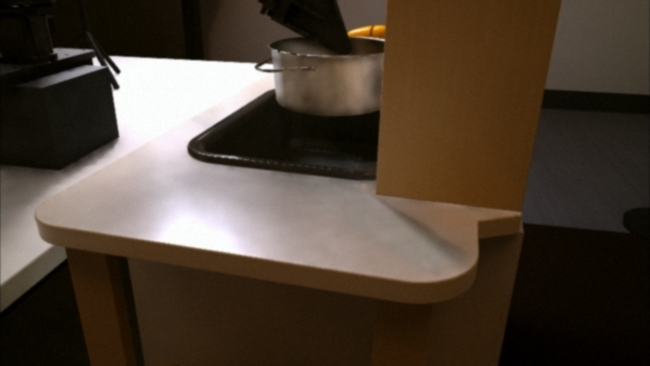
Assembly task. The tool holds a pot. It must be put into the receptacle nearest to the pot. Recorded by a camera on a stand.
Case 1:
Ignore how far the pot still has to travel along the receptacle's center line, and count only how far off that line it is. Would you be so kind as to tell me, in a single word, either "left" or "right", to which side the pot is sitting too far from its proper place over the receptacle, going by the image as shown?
right

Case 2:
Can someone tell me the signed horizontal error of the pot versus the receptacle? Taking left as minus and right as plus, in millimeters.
+10.2 mm
